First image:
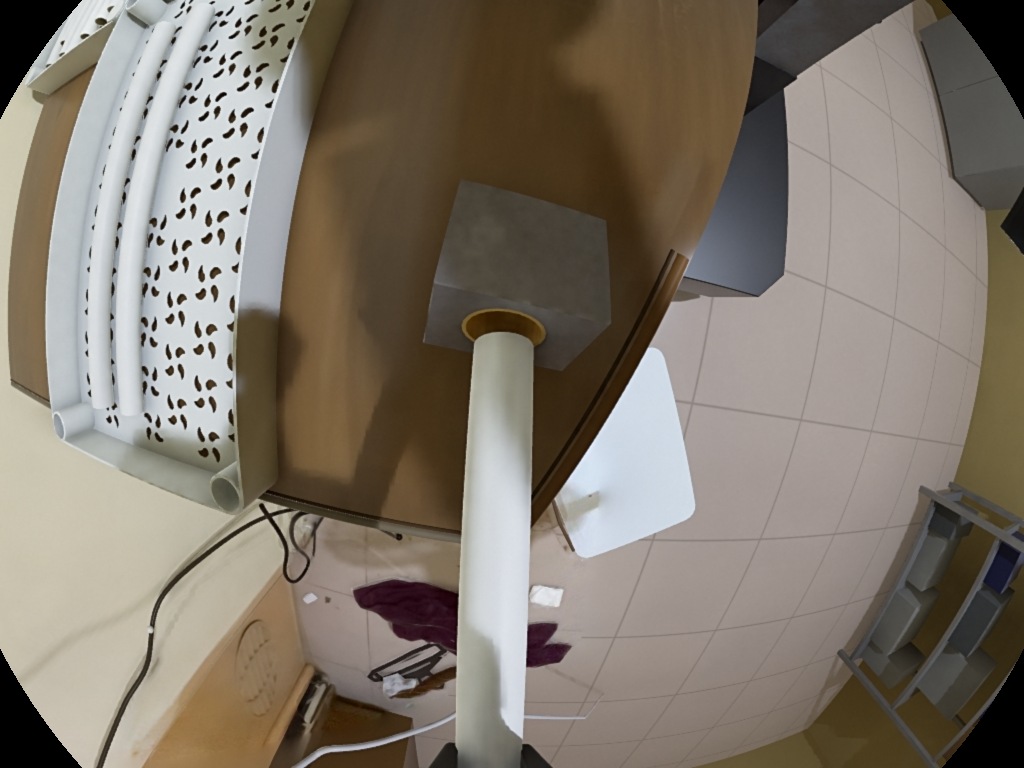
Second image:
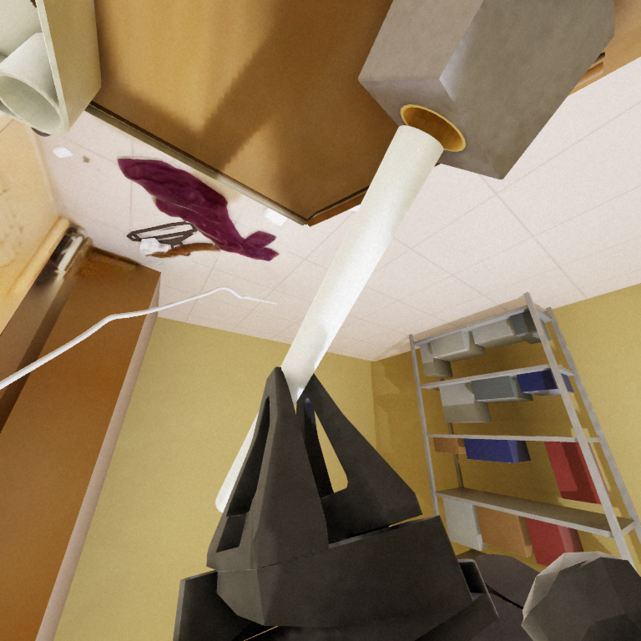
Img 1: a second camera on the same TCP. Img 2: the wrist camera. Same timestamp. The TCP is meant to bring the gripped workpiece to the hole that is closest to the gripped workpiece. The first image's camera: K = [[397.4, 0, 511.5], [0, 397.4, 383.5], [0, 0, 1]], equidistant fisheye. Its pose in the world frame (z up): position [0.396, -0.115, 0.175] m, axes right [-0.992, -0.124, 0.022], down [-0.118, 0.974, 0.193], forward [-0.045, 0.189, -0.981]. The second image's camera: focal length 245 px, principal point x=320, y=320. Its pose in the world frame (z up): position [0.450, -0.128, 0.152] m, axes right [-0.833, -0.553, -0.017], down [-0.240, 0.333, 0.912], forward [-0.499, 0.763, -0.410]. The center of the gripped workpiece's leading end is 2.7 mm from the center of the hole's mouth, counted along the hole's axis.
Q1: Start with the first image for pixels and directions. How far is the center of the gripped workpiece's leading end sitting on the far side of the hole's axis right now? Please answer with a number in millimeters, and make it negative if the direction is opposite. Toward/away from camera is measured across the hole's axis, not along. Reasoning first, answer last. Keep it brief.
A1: The first image: leading end at x=503, y=346, hole at x=503, y=331
The second image: leading end at x=420, y=139, hole at x=432, y=129
Let g be the gap along the axis, d the offset away from the first image's camera, and s the offset to the right in the first image
s ≈ 0.6 mm
In the first image it looks 4.3 mm out along the axis: 0.87 g + 0.49 d = 4.3
In the second image it looks -1.6 mm across the axis (right is positive): -0.53 d + 0.85 s = -1.6
Solving: g = 2.7 mm, d = 4.0 mm
Final answer: 4.0
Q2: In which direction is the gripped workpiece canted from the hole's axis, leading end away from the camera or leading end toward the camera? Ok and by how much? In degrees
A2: away, 1°
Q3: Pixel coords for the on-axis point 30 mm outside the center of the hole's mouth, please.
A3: x=491, y=434
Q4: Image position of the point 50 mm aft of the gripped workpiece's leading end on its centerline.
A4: x=496, y=524
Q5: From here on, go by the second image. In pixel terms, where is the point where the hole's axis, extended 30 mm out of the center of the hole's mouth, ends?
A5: x=378, y=217
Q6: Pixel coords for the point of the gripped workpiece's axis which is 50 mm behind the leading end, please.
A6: x=351, y=269
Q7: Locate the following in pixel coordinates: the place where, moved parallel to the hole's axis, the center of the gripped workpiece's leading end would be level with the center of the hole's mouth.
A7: x=425, y=131
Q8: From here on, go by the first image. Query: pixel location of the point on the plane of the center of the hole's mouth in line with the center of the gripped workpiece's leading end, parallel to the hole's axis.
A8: x=504, y=338
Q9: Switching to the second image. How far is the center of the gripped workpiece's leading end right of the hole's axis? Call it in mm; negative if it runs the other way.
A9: -1.6
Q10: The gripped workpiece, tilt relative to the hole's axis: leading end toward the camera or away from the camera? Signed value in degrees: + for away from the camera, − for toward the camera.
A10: -1
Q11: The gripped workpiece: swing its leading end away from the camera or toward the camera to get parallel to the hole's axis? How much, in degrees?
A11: away, 1°
